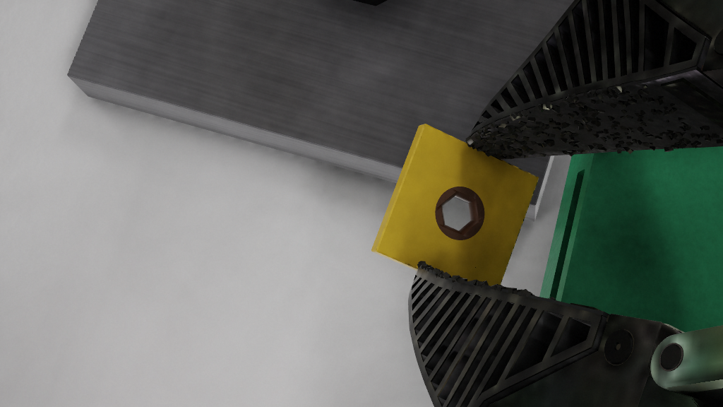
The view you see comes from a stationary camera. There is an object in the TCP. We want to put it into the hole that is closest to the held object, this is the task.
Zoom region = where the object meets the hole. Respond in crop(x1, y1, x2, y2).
crop(300, 60, 640, 400)
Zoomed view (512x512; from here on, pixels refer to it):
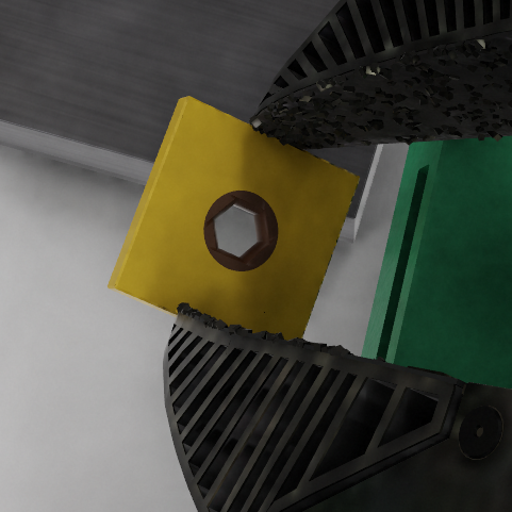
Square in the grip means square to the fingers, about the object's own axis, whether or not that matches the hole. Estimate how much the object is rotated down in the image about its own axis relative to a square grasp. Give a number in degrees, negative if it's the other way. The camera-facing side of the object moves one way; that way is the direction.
1
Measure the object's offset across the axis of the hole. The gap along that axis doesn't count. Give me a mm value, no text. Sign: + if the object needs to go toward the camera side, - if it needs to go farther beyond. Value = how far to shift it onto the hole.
6
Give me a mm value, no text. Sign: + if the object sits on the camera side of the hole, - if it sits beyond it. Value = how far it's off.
-6
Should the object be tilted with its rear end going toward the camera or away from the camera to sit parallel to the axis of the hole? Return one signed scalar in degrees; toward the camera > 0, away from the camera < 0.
-8
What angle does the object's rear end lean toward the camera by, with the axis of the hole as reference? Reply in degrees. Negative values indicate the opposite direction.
8
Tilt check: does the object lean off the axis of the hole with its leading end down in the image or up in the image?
down
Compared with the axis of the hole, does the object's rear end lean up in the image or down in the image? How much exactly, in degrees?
up, 6°
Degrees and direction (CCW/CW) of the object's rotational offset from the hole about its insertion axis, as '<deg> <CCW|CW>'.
6 CW
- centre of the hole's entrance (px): (402, 264)
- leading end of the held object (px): (322, 270)
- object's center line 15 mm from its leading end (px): (230, 228)
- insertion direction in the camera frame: [0.95, 0.29, 0.14]
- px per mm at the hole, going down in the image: 7.3
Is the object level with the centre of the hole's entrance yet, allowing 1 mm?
no
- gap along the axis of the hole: 9 mm
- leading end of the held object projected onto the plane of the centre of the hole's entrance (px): (381, 288)
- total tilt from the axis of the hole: 10°
